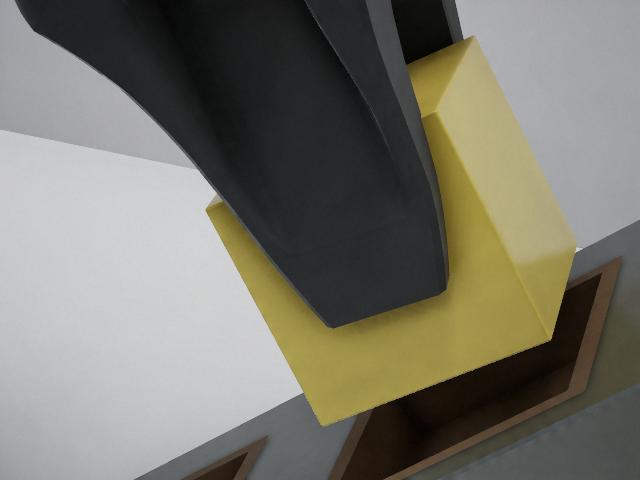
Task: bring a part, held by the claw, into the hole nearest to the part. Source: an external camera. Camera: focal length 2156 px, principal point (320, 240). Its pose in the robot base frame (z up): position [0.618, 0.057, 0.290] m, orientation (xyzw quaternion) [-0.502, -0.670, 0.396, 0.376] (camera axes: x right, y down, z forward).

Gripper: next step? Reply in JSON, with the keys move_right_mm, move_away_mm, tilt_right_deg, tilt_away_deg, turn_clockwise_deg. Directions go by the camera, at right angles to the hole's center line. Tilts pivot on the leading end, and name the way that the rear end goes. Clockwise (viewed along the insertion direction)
{"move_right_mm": -2.7, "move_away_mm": -1.2, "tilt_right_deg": -6, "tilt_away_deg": 2, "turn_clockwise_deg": 2}
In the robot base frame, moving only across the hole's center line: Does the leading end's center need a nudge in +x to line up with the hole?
Yes
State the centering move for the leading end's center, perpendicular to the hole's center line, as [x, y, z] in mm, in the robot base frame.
[2.1, -1.6, -1.3]
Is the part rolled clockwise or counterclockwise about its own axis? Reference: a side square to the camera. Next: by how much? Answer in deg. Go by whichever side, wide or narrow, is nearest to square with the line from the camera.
Clockwise, 19 deg
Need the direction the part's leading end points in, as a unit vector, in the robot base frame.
[0.01, 0.56, -0.83]
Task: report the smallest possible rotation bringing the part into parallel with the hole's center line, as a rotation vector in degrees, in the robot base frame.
[6, 0, 0]
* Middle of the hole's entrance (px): (469, 385)
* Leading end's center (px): (454, 333)
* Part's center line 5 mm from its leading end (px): (440, 307)
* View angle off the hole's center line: 73 deg
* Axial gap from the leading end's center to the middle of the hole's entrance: 8.5 mm
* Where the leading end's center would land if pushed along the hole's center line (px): (482, 374)
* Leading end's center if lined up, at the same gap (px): (441, 343)
